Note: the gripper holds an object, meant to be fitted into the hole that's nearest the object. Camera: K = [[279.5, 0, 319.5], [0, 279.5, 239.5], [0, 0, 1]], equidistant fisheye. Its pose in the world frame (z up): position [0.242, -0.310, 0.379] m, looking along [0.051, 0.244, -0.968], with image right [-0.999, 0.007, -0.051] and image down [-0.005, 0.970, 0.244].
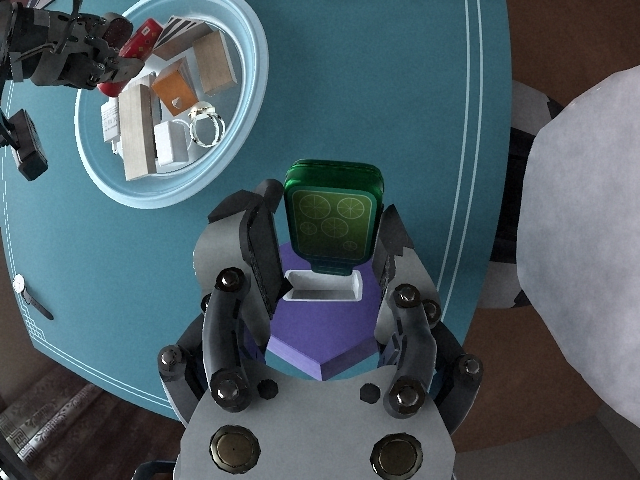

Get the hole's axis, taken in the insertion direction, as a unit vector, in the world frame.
[0.00, 0.83, -0.56]
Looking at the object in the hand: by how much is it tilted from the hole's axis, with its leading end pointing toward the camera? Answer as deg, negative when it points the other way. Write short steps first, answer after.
Leading end at (333, 264)
50 mm back along its center line: (334, 196)
If it were straight, that would be at (333, 195)
The difference has a component of 0.5 px toward the camera
At about 1.44 px/mm, that's 0.5 / 1.44 = 0.3 mm
Its rear end leans asin(0.3 / 50) = 0° that way
=> 0
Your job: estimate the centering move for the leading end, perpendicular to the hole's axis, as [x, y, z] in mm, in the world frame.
[6.7, 0.0, 0.0]
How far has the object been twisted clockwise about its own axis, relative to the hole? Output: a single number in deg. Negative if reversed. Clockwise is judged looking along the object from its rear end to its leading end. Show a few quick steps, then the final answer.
Across its leading end, its midline runs from (313, 262) to (352, 266)
Matched to the hole, that would run from (313, 264) to (352, 264)
So it's rolled about 7° clockwise
=> 7
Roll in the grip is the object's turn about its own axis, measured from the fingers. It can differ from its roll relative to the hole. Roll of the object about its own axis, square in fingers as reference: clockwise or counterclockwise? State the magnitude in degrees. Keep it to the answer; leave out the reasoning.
clockwise, 6 degrees
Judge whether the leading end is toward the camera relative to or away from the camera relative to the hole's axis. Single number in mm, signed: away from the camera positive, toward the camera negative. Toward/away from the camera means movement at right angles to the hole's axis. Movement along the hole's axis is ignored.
-0.3
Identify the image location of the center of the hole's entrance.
(322, 285)
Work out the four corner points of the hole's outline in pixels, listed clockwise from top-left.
(288, 271), (357, 271), (359, 299), (285, 299)
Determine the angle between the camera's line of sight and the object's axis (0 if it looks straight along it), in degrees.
36 degrees
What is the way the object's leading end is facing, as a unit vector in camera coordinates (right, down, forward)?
[0.03, 0.66, 0.75]
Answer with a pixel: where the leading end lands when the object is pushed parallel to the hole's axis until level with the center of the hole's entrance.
(333, 285)
